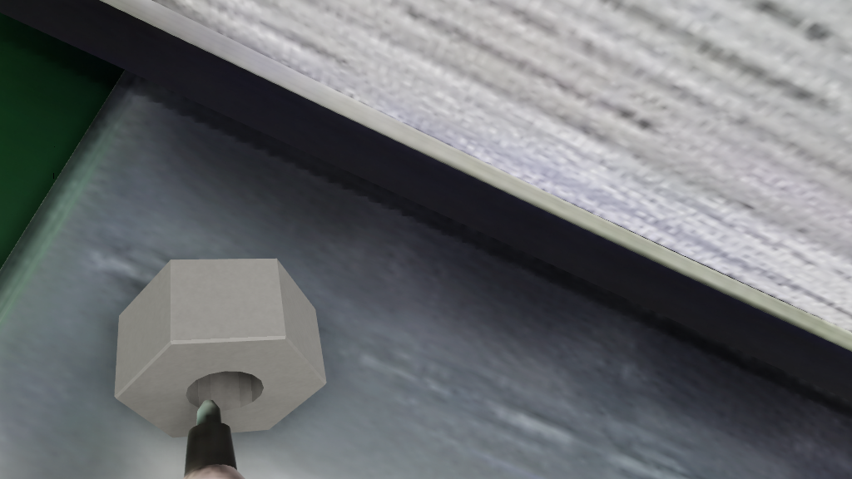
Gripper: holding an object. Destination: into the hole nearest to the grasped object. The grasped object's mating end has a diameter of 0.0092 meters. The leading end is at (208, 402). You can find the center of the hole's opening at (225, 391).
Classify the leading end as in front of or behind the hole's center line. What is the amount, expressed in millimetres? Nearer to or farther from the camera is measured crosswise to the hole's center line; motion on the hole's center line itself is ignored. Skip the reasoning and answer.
2 mm in front
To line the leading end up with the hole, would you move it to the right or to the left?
Right
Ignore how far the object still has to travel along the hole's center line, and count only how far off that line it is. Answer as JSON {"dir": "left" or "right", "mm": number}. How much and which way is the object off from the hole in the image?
{"dir": "left", "mm": 3}
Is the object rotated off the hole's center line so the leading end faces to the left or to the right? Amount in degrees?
0°
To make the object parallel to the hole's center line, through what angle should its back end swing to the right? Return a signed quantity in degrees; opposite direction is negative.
0
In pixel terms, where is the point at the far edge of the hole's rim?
(225, 410)
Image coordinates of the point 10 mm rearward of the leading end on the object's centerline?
(210, 449)
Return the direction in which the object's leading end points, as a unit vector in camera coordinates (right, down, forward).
[-0.21, -0.75, 0.63]
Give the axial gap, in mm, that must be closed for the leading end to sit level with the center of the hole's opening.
3 mm
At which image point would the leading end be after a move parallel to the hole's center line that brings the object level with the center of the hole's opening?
(208, 389)
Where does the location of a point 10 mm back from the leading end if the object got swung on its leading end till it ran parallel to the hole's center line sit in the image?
(210, 448)
